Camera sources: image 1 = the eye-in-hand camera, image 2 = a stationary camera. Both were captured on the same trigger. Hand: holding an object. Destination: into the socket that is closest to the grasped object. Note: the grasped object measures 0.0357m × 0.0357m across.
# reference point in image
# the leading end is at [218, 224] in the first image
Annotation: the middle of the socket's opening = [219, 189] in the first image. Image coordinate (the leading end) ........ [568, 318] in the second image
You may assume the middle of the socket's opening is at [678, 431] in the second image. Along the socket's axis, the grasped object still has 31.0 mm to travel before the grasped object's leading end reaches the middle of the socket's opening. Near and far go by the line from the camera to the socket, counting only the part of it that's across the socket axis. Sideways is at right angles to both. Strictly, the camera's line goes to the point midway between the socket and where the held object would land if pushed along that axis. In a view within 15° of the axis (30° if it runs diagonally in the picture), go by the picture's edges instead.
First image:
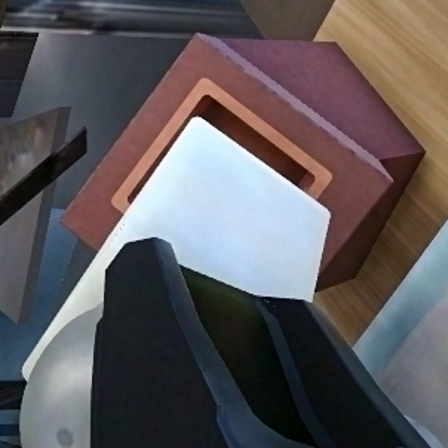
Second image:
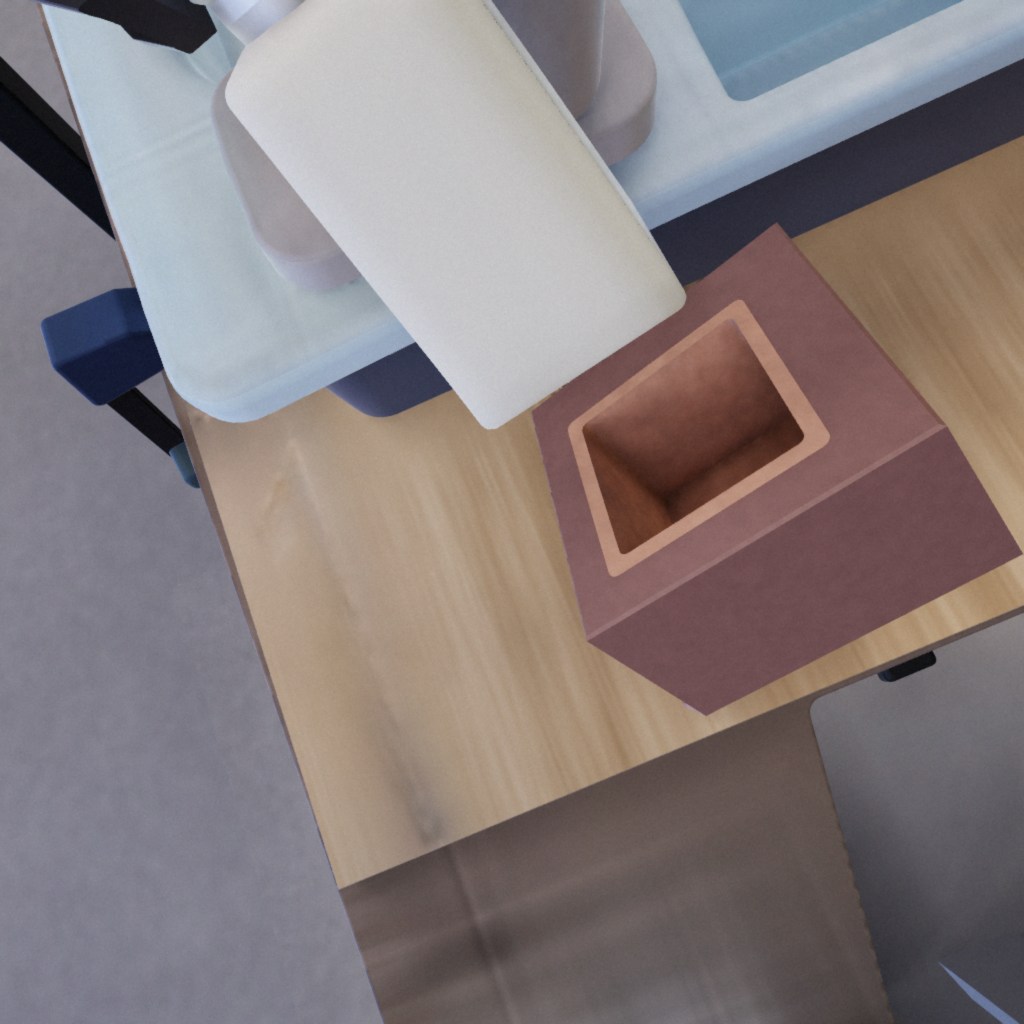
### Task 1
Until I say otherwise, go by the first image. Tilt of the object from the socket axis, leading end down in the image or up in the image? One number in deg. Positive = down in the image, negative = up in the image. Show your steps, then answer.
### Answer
Leading end at [218, 224]
20 mm back along its center line: [201, 260]
If it were straight, that would be at [203, 248]
The difference has a component of 12.4 px down in the image
At about 5.22 px/mm, that's 12.4 / 5.22 = 2.4 mm
Its tail end leans asin(2.4 / 20) = 7° that way, so its leading end points up in the image
=> -7

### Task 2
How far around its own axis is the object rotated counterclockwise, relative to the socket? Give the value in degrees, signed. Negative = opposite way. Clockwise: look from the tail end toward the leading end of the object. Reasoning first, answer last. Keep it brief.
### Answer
Across its leading end, its midline runs from [152, 176] to [283, 271]
Matched to the socket, that would run from [153, 175] to [282, 272]
So it's rolled about 1° counterclockwise
=> 1

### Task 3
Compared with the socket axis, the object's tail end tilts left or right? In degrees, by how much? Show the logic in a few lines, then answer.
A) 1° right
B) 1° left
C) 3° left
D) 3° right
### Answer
Leading end at [218, 224]
20 mm back along its center line: [201, 260]
If it were straight, that would be at [203, 248]
The difference has a component of 2.8 px left
At about 5.23 px/mm, that's 2.8 / 5.23 = 0.5 mm
Its tail end leans asin(0.5 / 20) = 1° that way, so its leading end points right
=> B

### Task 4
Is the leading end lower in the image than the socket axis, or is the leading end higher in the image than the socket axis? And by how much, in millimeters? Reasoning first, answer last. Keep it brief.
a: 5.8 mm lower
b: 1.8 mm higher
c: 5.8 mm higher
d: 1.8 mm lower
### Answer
Leading end at [218, 224], socket at [219, 189]
Gap along the axis ≈ 31.0 mm
Pushed straight in, it lands at [233, 196]
Its miss has a component of 6.8 px down in the image
Scale that way ≈ 3.76 px/mm
Offset = 6.8 / 3.76 = 1.8 mm
=> d
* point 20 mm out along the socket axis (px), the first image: [208, 205]
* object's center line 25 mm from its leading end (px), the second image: [476, 195]
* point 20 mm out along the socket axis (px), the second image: [616, 368]
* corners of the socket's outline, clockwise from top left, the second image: [580, 426], [731, 315], [808, 438], [621, 557]
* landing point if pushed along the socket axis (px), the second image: [668, 420]
